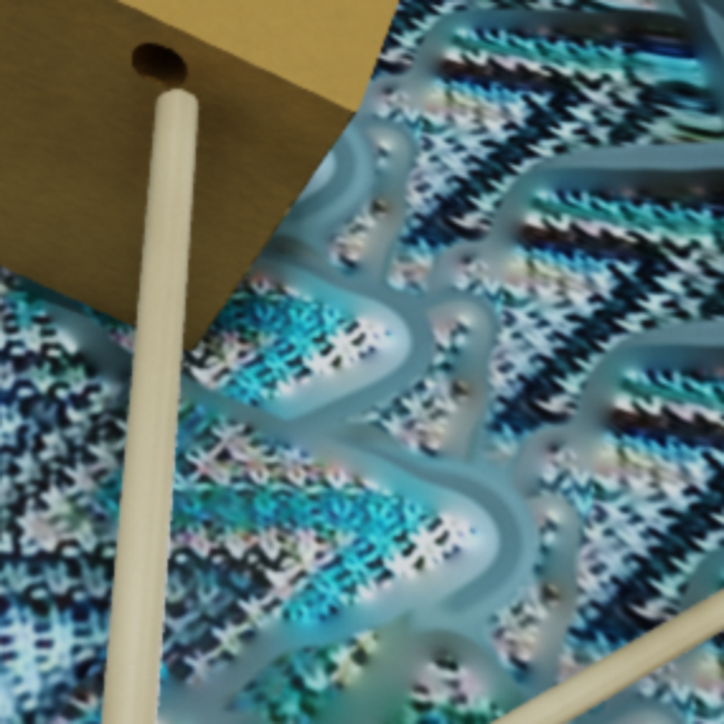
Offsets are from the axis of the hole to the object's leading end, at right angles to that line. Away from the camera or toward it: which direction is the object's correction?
Toward the camera.
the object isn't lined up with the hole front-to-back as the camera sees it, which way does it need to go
forward, toward the camera
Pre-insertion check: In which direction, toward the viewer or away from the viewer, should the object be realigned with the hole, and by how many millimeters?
Toward the viewer, 1.2 mm
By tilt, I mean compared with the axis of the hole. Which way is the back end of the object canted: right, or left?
It's canted right.
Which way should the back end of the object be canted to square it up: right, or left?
It should be canted left.
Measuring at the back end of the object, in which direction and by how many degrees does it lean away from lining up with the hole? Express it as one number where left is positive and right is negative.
-15°
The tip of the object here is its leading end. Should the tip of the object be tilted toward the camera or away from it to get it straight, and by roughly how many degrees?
Toward the camera, 4°
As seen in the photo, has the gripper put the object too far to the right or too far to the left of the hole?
It has put it too far to the right.
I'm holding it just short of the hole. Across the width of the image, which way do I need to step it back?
To the left.
